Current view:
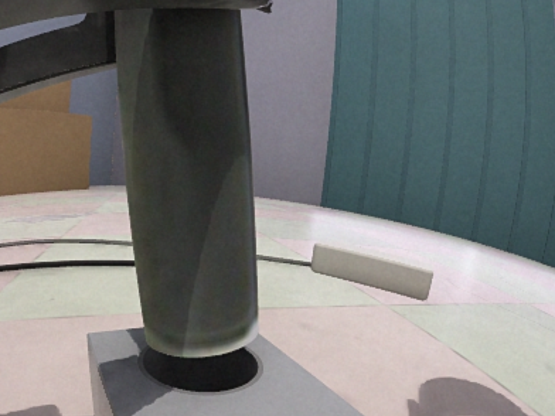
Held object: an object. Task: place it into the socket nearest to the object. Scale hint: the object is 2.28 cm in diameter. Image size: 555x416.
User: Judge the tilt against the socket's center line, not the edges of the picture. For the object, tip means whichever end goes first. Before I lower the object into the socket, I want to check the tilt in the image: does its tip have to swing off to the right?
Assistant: No

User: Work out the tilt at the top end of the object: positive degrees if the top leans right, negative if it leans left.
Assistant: -8°

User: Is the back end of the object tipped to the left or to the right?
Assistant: left
